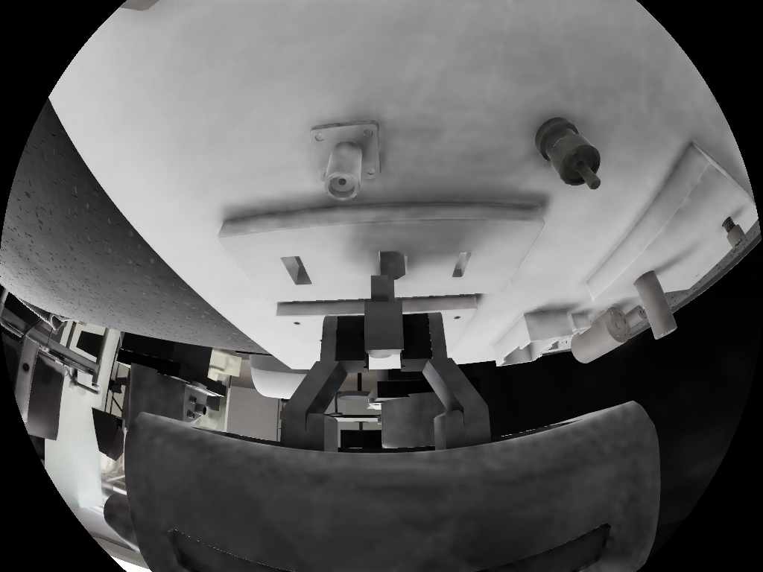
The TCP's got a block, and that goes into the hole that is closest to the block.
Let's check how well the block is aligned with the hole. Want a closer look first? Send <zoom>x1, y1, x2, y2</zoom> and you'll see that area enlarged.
<zoom>290, 210, 470, 390</zoom>
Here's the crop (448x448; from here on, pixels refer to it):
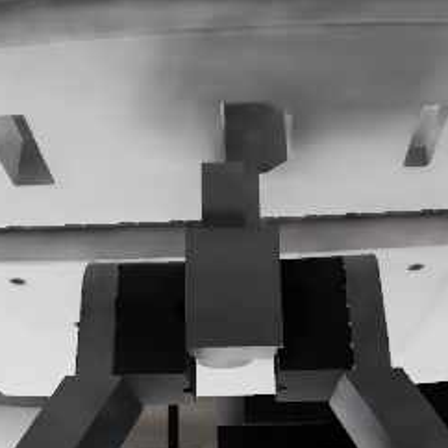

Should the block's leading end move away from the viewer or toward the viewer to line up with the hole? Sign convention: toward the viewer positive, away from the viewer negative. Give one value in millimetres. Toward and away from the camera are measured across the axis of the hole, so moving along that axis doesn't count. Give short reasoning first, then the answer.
Leading end at (229, 182), hole at (255, 141)
Gap along the axis ≈ 5.2 mm
Pushed straight in, it lands at (229, 153)
Its miss has a component of 11.2 px away from the viewer
Scale that way ≈ 3.7 px/mm
Offset = 11.2 / 3.7 = 3.0 mm
Final answer: 3.0

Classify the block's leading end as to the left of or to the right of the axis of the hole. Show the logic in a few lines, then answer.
Leading end at (229, 182), hole at (255, 141)
Gap along the axis ≈ 5.2 mm
Pushed straight in, it lands at (229, 153)
Its miss has a component of 27.4 px to the left
Scale that way ≈ 6.51 px/mm
Offset = 27.4 / 6.51 = 4.2 mm
Final answer: left

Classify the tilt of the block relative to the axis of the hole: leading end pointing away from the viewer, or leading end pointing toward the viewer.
toward

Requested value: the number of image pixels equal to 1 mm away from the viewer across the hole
3.8

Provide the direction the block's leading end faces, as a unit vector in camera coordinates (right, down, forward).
[-0.02, -0.94, 0.33]

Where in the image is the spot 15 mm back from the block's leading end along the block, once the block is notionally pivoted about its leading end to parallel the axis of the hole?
(232, 273)
